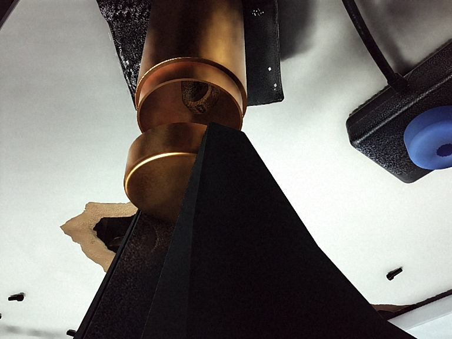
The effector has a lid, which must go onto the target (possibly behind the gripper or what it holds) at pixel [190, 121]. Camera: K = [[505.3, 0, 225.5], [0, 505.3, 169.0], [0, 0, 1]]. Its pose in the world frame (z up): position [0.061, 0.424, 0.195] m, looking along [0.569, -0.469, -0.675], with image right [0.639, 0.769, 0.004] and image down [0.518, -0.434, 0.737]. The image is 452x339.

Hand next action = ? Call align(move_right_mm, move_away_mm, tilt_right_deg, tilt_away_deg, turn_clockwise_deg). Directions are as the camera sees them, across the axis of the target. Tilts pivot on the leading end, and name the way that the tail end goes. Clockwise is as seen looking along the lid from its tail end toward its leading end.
align(0.1, -6.6, 0, -4, 0)
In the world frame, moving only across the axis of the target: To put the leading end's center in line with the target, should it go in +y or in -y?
+y
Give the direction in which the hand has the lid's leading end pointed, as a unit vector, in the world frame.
[-0.05, 0.04, -1.00]
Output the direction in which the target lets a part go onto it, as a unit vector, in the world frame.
[0.00, 0.00, -1.00]
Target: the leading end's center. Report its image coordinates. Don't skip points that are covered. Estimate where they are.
[187, 162]
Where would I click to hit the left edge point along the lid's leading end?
[127, 159]
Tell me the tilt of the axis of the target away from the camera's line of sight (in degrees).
42°
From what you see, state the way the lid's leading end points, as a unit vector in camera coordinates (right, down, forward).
[0.00, -0.78, 0.62]
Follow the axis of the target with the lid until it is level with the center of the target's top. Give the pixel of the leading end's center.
[188, 137]
